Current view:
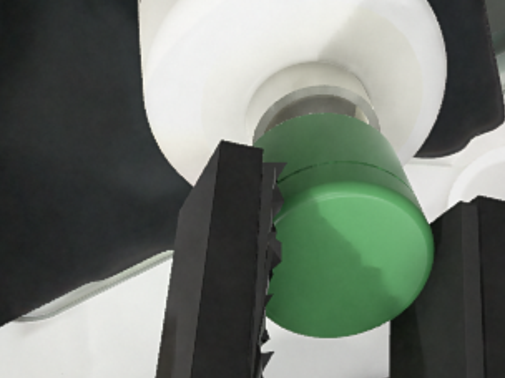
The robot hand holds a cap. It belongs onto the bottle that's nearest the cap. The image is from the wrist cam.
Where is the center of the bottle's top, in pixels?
(316, 142)
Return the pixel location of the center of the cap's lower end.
(318, 188)
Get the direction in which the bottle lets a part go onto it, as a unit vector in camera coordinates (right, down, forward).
[-0.20, -0.63, 0.75]
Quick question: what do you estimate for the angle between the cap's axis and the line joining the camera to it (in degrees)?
33 degrees
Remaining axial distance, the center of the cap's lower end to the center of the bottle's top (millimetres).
14.2 mm
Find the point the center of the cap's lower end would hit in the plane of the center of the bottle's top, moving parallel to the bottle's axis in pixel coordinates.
(305, 146)
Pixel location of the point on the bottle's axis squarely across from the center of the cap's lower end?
(330, 183)
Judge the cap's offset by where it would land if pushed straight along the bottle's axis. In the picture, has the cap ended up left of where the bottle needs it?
Yes
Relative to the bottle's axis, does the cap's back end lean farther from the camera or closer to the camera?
Closer
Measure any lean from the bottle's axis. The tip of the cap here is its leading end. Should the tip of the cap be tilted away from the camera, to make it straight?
No
